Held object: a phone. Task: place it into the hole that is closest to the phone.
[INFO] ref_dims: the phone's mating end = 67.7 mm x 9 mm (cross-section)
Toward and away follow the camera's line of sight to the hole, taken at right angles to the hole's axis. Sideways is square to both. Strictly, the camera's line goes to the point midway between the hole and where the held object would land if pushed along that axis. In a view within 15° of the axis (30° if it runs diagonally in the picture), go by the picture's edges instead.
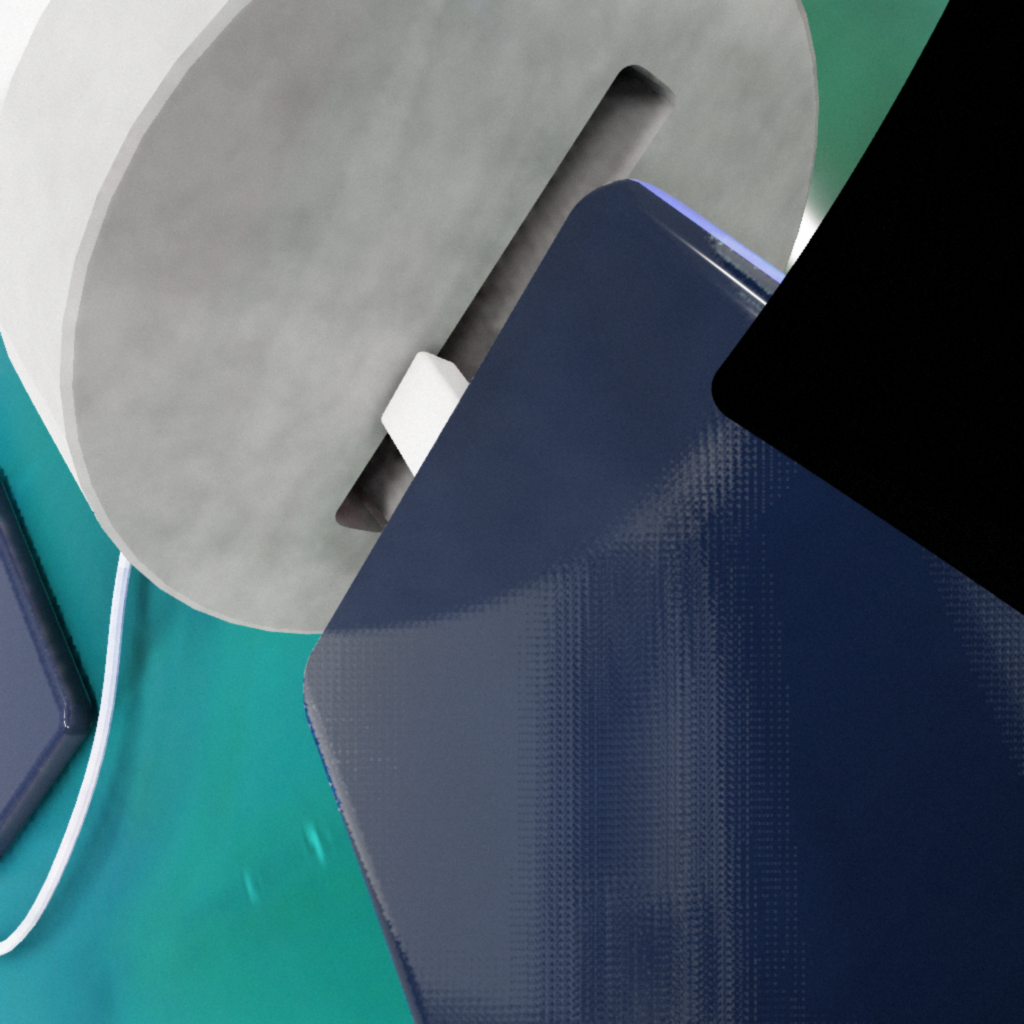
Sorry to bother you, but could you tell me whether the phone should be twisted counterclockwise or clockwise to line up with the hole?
Clockwise

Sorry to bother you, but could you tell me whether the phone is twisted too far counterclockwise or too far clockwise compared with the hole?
Counterclockwise

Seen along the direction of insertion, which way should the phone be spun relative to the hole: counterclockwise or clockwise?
It should be spun clockwise.

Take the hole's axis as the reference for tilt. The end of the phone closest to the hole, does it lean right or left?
It leans right.

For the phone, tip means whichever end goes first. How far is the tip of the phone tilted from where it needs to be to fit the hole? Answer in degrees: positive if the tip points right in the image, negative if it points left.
+3.6°

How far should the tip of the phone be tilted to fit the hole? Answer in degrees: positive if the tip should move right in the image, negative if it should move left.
-3.6°

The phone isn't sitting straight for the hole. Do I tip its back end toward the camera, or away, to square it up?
Away

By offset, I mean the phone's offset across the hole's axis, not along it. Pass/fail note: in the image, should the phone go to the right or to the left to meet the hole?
To the right
